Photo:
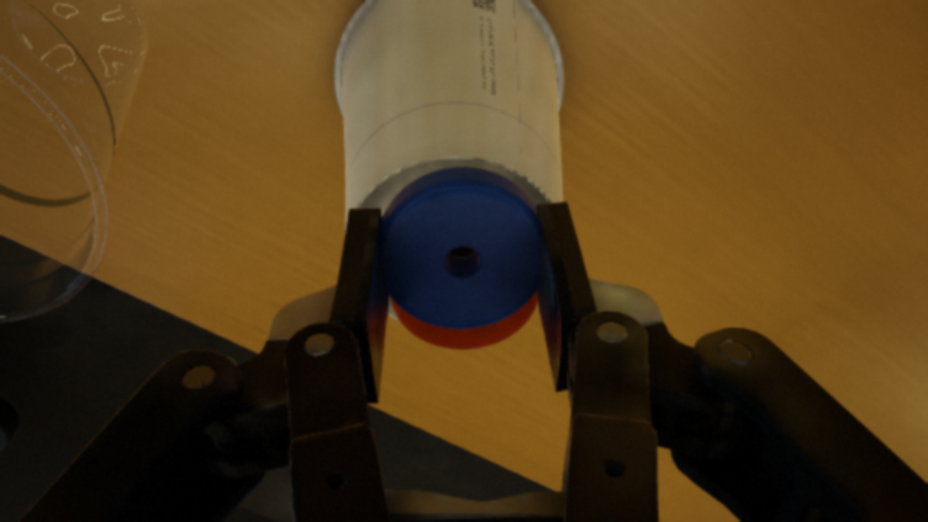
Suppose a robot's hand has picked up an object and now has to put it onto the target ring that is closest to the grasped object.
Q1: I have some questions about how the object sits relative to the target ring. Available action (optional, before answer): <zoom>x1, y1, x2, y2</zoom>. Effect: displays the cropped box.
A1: <zoom>220, 12, 730, 522</zoom>
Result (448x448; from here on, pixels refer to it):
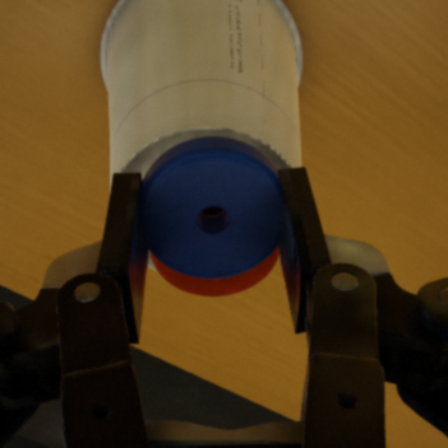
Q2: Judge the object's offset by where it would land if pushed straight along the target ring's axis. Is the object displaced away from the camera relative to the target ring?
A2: No
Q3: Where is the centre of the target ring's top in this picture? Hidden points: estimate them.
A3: (215, 252)
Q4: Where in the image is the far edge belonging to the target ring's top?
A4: (217, 299)
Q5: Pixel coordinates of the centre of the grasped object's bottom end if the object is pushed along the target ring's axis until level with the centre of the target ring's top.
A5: (211, 191)
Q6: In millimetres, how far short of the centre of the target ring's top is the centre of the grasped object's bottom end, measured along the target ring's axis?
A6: 4.2 mm
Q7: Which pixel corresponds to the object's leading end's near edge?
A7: (208, 133)
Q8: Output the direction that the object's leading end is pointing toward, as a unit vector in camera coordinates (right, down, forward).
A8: [-0.03, -0.53, 0.85]
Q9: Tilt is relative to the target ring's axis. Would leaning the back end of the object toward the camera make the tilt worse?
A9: Yes
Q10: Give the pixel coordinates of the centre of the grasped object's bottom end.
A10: (212, 200)
